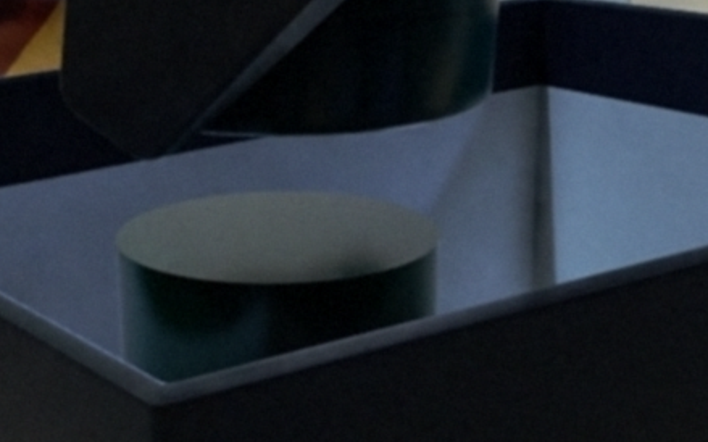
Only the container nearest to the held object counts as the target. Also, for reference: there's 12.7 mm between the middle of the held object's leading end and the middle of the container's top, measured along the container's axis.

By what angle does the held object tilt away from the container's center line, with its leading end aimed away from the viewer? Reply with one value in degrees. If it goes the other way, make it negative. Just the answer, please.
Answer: -1
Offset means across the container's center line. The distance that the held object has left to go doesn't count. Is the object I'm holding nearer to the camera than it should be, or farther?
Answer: It's farther than it should be.
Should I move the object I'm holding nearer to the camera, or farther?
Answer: I should move it nearer.
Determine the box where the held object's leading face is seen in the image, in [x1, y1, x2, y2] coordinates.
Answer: [73, 59, 491, 138]
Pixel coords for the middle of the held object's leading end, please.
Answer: [279, 93]
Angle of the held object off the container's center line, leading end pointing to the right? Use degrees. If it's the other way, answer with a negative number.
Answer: -1
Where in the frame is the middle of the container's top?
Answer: [276, 232]
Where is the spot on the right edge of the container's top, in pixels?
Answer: [441, 230]
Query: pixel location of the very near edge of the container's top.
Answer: [276, 283]
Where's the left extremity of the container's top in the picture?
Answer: [114, 235]
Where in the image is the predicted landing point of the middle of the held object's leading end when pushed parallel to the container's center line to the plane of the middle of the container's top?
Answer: [280, 222]
